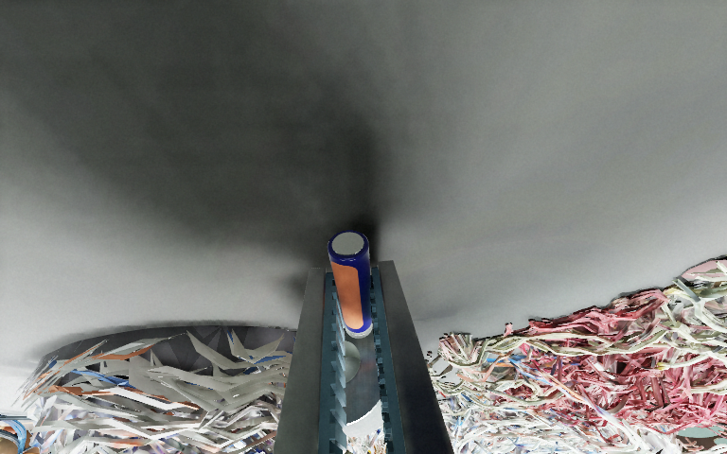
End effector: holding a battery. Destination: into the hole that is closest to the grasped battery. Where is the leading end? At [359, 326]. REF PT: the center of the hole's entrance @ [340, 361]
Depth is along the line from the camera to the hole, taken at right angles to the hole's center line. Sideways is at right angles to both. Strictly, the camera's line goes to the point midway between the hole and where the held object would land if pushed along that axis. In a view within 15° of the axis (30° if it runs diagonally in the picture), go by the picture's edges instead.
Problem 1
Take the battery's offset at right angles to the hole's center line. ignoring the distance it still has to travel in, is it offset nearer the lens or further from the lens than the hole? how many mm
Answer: further from the lens, 7.0 mm

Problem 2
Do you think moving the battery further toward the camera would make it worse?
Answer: No

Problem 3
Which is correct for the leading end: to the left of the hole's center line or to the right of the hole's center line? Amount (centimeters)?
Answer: 1.09 cm right

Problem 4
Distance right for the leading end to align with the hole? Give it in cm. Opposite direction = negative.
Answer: -1.09

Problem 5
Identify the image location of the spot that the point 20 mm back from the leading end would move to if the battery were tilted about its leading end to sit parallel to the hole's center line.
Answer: [350, 300]

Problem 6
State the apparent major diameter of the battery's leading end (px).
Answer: 28

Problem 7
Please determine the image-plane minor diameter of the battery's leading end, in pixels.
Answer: 26

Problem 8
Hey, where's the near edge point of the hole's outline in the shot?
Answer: [349, 381]

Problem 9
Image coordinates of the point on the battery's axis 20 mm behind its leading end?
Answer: [355, 296]

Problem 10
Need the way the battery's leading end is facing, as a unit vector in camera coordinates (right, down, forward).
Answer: [0.05, 0.74, 0.67]

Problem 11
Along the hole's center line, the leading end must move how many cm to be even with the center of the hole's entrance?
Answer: 0.10 cm

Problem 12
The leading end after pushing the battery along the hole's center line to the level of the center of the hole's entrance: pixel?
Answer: [359, 327]

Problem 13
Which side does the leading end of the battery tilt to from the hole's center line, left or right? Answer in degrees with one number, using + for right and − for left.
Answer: -5

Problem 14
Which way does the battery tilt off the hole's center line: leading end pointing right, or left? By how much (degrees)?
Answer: 5° left
